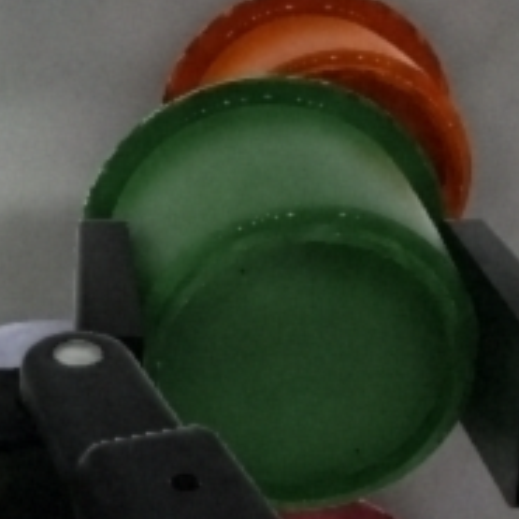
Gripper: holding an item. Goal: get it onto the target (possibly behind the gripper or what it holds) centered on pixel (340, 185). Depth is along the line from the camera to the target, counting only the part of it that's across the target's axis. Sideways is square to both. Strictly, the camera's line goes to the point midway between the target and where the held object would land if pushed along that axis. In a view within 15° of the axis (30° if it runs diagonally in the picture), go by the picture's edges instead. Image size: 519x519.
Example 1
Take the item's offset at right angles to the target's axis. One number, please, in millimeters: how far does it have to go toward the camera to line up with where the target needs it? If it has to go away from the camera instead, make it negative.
+1 mm
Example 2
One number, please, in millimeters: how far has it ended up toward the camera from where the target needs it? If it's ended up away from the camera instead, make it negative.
-1 mm
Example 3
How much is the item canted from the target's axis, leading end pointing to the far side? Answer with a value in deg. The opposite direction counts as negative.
-4
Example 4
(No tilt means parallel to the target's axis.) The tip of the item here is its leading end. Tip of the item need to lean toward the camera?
No
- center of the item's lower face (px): (260, 247)
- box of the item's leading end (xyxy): [78, 72, 444, 403]
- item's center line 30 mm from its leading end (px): (296, 348)
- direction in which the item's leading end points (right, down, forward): [0.01, -0.37, 0.93]
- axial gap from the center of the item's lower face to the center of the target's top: 5 mm
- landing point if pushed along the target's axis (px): (256, 236)
